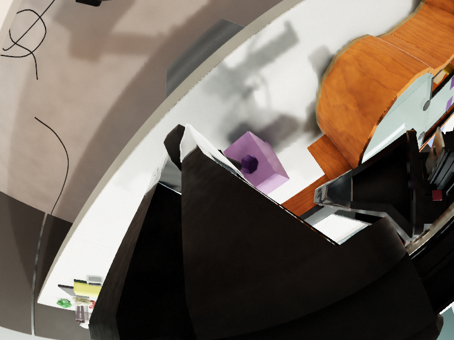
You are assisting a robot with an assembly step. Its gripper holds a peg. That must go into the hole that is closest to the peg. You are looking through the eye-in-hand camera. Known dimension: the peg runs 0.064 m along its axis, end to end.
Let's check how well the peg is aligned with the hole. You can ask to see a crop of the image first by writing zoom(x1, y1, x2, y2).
zoom(190, 140, 290, 240)
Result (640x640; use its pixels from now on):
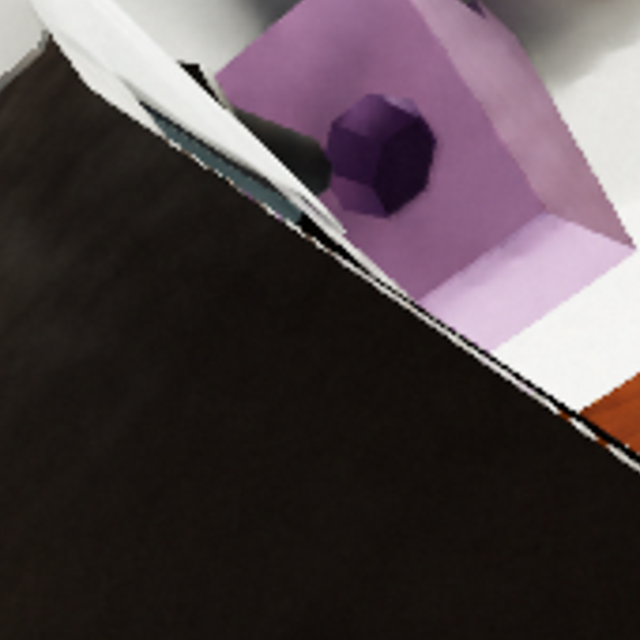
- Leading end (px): [311, 175]
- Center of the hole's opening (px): [377, 155]
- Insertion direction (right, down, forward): [0.54, 0.15, 0.83]
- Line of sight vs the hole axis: 29°
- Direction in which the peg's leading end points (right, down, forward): [0.45, 0.12, 0.89]
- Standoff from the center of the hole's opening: 2 mm
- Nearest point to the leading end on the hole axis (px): [368, 151]
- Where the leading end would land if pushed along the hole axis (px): [321, 178]
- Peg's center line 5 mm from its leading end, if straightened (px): [287, 167]
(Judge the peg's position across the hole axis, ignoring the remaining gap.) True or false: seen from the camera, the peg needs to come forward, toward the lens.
True
